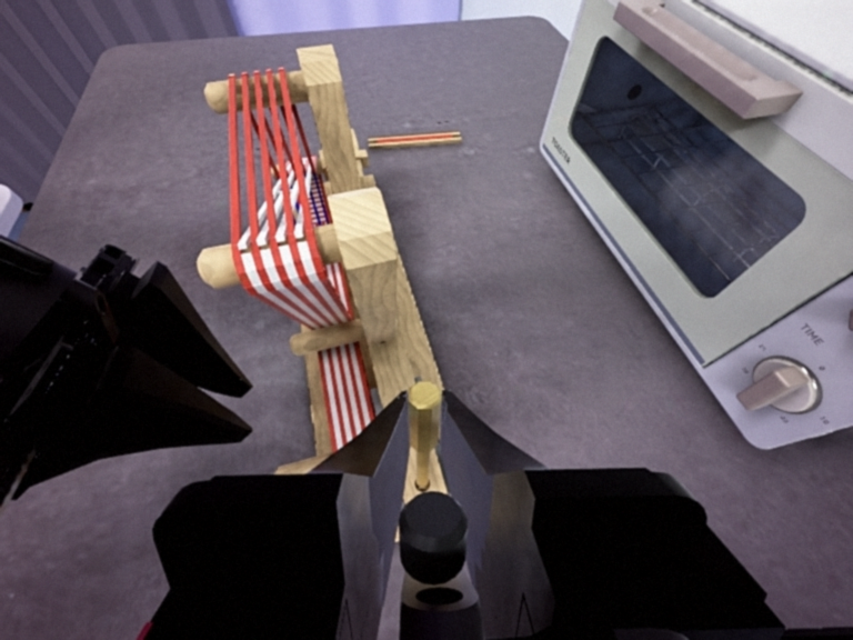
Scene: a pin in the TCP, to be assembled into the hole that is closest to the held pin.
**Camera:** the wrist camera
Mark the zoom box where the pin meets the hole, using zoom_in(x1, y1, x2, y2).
zoom_in(350, 430, 470, 550)
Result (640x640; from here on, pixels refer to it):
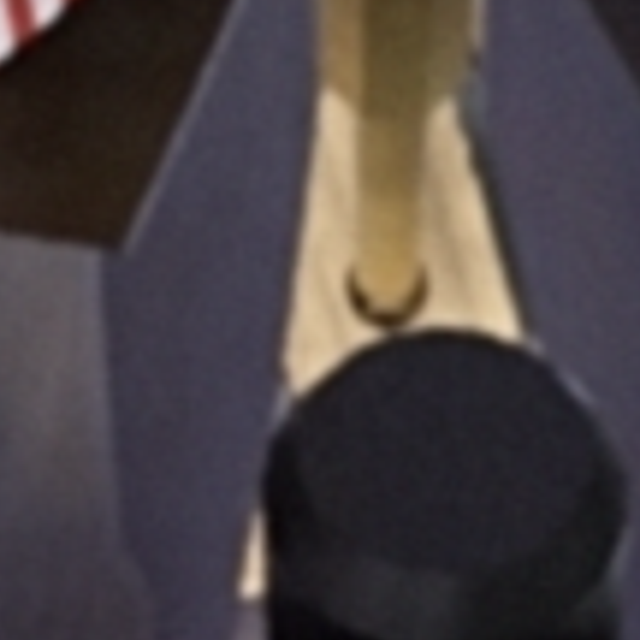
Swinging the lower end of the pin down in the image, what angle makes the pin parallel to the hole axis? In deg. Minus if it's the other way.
-14
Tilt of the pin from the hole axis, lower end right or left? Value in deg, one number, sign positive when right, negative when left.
0
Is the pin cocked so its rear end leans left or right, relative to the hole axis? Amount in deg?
0 degrees
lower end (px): [386, 276]
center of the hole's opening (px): [387, 285]
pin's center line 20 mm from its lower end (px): [388, 180]
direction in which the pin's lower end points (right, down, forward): [-0.02, 0.72, 0.70]
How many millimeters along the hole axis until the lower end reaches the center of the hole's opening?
Unclear when looking along the axis: roughly 0 to 21 mm. A look from the side would help.
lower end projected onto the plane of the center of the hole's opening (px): [385, 284]
